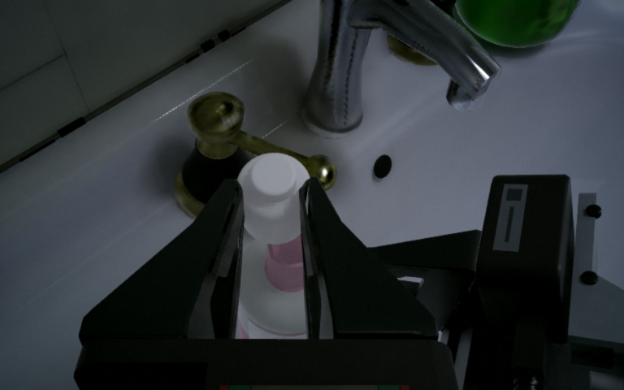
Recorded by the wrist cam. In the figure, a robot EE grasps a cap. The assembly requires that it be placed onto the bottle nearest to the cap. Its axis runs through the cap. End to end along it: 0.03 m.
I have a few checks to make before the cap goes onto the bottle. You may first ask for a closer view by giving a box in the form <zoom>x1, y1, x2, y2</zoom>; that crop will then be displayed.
<zoom>180, 140, 380, 340</zoom>
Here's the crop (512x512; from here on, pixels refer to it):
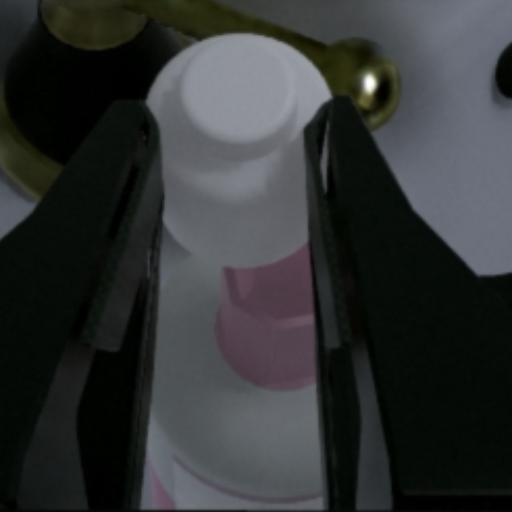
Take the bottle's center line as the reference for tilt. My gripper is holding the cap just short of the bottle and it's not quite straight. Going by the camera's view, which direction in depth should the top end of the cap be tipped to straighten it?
Away from the camera
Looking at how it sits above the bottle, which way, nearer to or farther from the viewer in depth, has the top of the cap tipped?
Toward the viewer
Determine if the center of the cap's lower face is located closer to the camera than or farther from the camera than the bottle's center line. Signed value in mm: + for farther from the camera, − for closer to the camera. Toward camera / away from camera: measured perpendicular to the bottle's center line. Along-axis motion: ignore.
7.0
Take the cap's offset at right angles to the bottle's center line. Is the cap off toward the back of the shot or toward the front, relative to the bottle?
Toward the back
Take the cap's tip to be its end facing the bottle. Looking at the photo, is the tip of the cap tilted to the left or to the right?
To the right.
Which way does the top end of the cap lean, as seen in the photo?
Left
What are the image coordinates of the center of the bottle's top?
x=287, y=270
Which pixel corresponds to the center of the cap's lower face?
x=243, y=185
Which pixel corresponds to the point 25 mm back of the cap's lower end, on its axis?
x=238, y=104
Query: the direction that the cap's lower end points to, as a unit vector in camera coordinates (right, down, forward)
[-0.04, 0.41, 0.91]
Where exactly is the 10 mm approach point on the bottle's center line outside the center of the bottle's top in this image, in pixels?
x=290, y=236
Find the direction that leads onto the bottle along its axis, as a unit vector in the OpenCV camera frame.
[-0.07, 0.52, 0.85]
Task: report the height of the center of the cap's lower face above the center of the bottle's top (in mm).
10.7 mm
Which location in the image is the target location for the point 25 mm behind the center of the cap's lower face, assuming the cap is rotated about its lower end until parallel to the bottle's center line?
x=247, y=82
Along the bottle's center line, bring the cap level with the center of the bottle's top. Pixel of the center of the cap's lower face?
x=242, y=222
